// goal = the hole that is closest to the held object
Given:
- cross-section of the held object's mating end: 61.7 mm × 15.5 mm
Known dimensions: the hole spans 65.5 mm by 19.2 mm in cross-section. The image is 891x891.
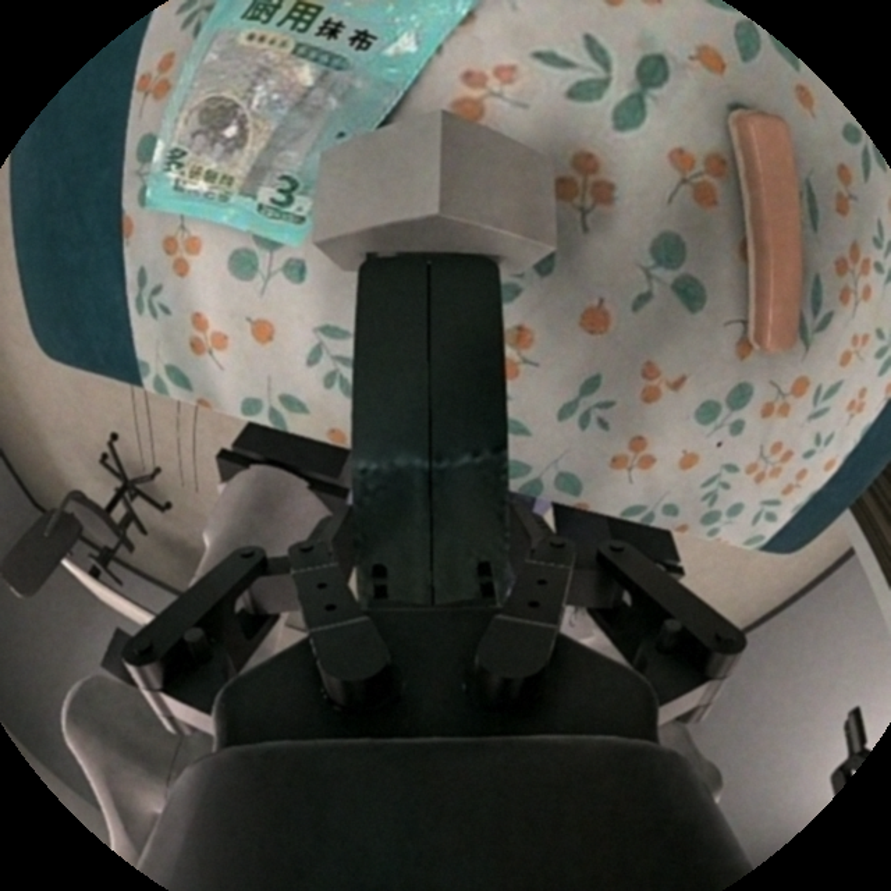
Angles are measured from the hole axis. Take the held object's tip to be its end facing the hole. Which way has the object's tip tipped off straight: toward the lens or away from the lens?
Away from the lens, by 18°.
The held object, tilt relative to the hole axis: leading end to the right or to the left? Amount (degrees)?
Left, 1 degree
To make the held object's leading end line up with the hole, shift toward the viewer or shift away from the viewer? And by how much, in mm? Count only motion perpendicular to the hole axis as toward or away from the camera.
Can't tell exactly from this view: probably between 3.0 mm toward and 9.0 mm away. A closer look or another angle would help.
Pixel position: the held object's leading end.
(429, 264)
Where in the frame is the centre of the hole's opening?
(433, 257)
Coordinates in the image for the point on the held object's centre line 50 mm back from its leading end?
(429, 367)
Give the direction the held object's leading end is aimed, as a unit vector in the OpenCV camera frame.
[-0.01, -1.00, 0.04]
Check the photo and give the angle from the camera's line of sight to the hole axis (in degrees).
76 degrees
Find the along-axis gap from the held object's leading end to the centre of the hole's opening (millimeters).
3.7 mm
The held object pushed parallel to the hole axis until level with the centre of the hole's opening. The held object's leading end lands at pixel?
(429, 256)
